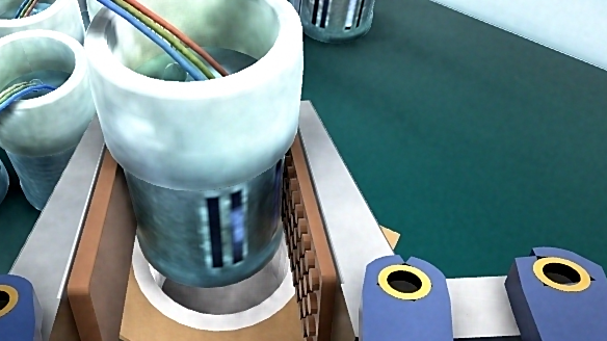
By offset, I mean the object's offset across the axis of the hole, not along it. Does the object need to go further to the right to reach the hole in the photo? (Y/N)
Y

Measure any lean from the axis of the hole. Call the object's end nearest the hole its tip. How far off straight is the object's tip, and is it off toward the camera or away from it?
4.0°, toward the camera

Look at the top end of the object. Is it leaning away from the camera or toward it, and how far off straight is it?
Away from the camera, 4.0 degrees
